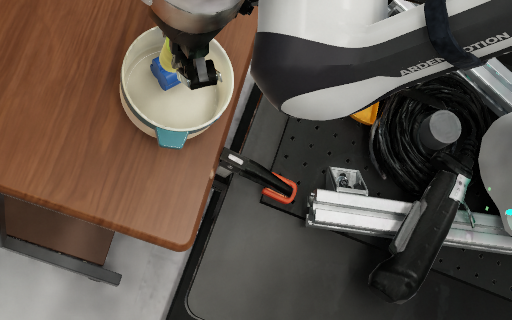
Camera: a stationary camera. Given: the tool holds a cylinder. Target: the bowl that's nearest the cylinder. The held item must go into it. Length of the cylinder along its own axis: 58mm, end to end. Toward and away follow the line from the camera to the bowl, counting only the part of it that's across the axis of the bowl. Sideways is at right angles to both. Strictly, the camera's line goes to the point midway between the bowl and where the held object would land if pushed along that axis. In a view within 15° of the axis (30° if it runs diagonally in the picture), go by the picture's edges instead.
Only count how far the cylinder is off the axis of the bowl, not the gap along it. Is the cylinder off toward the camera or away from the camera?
away from the camera
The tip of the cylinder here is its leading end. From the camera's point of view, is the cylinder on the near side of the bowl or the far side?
The far side.
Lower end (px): (173, 59)
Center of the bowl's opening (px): (178, 76)
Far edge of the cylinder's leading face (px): (178, 47)
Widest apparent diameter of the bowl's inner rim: 109 px
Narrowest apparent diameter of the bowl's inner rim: 100 px
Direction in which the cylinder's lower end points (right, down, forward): [-0.22, 0.20, 0.96]
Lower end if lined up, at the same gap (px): (181, 71)
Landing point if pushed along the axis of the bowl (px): (170, 64)
